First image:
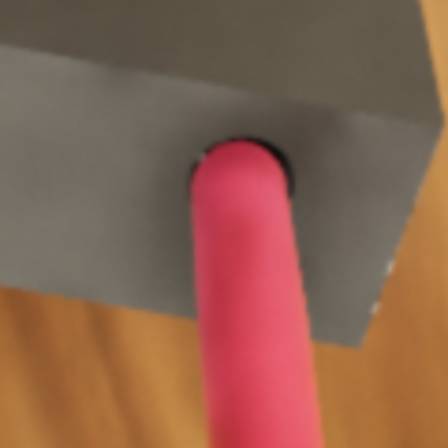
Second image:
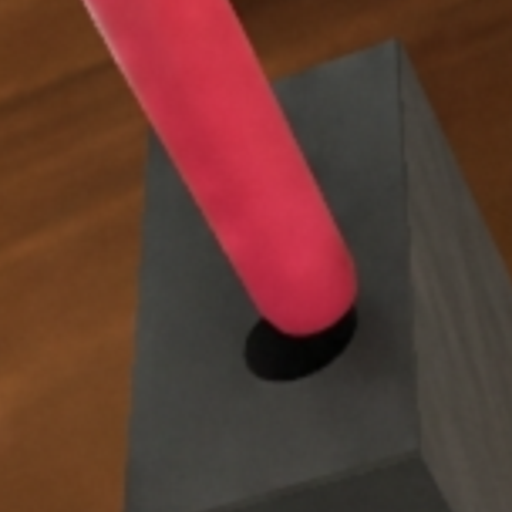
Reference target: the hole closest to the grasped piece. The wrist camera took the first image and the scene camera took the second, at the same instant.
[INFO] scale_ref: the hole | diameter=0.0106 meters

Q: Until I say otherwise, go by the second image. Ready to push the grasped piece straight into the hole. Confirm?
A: No. Move the grasped piece 2.4 mm left. Then push it straight in.
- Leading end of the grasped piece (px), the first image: [236, 171]
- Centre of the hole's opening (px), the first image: [240, 185]
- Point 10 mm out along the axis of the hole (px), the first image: [245, 242]
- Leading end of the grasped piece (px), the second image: [317, 309]
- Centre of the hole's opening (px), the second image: [300, 335]
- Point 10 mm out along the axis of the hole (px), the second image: [253, 252]
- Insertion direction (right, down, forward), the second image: [0.41, 0.62, 0.67]
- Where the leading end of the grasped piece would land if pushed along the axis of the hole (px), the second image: [323, 319]
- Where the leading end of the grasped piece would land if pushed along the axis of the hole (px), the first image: [235, 164]
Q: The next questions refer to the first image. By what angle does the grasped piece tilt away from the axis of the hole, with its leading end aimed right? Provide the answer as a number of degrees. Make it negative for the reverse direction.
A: 0
